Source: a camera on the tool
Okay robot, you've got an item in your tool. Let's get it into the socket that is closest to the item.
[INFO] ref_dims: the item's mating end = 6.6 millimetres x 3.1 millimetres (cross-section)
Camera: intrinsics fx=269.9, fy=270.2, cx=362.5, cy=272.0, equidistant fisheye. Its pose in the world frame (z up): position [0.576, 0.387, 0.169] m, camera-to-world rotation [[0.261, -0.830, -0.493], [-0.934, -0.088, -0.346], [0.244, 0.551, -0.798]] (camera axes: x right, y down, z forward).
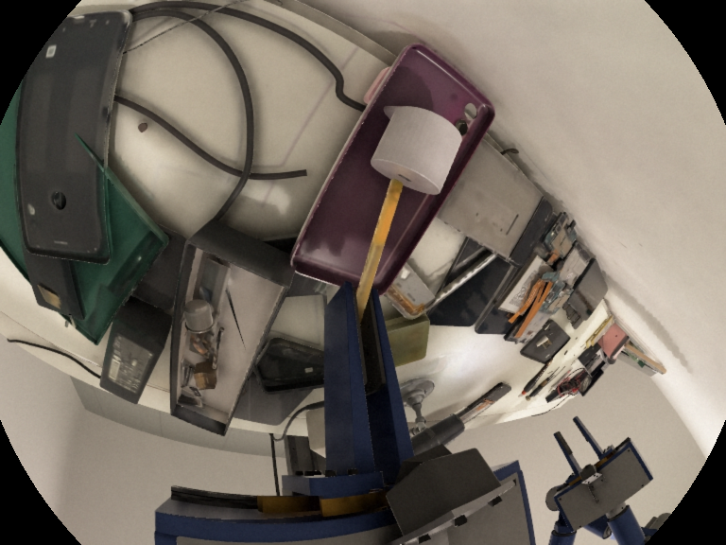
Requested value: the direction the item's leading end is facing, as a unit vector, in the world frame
[0.88, -0.18, -0.43]
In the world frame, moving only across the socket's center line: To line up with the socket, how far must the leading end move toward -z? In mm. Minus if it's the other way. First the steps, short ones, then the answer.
Move to the right ≈ 2.8 mm, along [-0.11, -0.89, 0.44]
Move away from the viewer ≈ -5.7 mm, along [-0.36, -0.38, -0.86]
z: 2.8 × 0.44 + -5.7 × -0.86 = 6.1 mm
=> -6.1
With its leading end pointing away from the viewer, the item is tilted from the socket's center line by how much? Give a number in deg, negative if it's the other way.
7
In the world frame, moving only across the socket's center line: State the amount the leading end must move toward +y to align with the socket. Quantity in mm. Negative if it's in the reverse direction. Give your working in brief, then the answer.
Move to the right ≈ 2.8 mm, along [-0.11, -0.89, 0.44]
Move away from the viewer ≈ -5.7 mm, along [-0.36, -0.38, -0.86]
y: 2.8 × -0.89 + -5.7 × -0.38 = -0.3 mm
=> -0.3
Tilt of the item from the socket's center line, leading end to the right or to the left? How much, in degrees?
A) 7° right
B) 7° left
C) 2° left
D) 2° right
B
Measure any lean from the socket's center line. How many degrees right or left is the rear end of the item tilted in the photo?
7° right.
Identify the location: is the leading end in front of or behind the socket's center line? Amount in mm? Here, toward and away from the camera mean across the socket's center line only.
behind, 5.7 mm
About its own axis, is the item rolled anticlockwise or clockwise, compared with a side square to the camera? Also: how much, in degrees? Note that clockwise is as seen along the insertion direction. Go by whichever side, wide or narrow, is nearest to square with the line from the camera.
Hard to tell from this view: somewhere between 40° clockwise and 4° clockwise. I'd look again from closer, or from another side.
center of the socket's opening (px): (404, 177)
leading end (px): (397, 180)
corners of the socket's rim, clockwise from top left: (397, 174), (401, 174), (412, 181), (408, 181)
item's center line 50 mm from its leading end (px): (368, 273)
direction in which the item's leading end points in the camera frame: [0.30, -0.95, -0.03]
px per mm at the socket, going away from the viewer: 0.5
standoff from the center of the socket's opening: 1.5 mm
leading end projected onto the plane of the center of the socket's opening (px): (398, 177)
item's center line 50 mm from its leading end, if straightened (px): (357, 268)
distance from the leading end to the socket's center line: 6.4 mm
